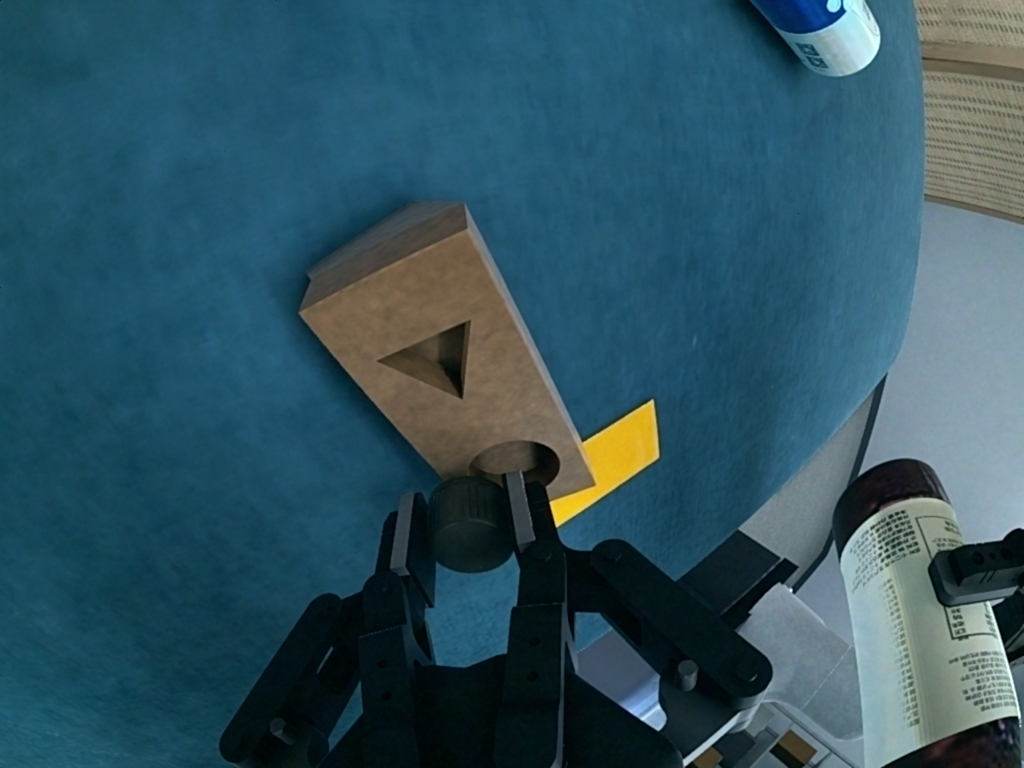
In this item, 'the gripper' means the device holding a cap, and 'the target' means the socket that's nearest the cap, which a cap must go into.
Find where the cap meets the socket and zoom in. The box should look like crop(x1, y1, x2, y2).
crop(280, 330, 640, 690)
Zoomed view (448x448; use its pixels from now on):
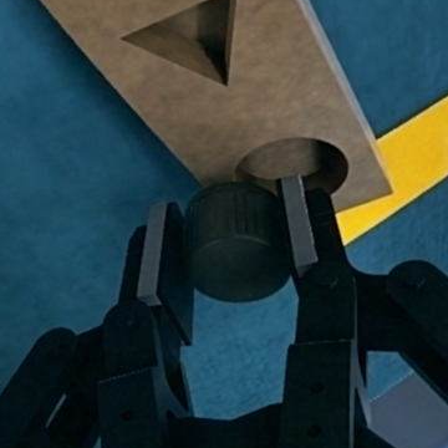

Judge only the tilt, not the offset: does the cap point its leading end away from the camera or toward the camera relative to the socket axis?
Away

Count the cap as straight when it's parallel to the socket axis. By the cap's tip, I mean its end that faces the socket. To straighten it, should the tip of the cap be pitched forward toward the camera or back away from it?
The tip should be pitched forward toward the camera.

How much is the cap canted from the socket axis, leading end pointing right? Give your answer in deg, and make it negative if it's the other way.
1
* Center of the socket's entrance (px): (291, 176)
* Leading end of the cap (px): (235, 220)
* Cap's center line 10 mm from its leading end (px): (237, 246)
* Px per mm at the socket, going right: 3.3

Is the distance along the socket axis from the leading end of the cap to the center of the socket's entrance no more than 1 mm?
No
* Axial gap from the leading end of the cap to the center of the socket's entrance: 12 mm
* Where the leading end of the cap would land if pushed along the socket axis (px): (232, 186)
